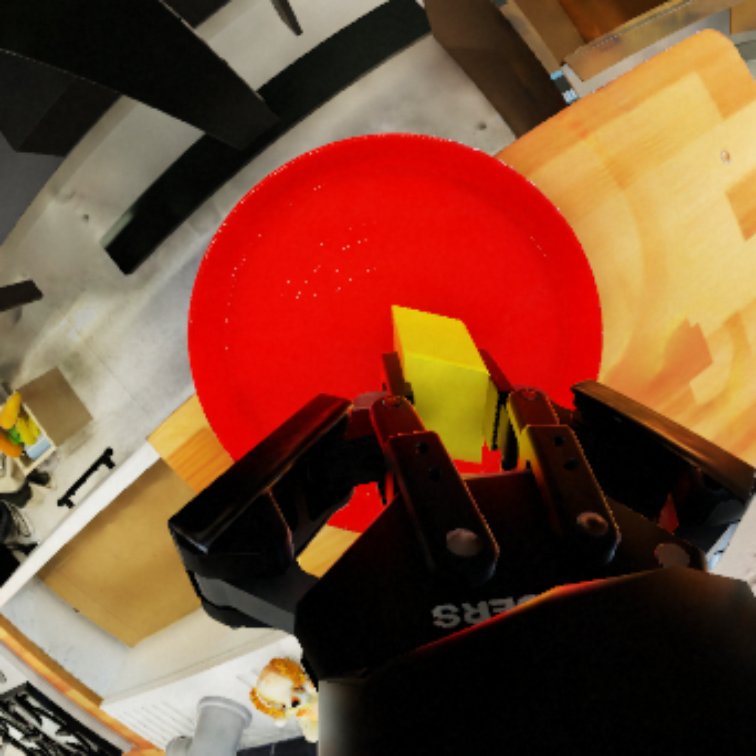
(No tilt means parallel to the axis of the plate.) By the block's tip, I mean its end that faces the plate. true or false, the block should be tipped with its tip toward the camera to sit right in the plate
false

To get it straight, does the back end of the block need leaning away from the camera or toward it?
Toward the camera

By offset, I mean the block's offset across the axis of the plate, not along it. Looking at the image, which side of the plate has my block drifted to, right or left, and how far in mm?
Right, 12.5 mm
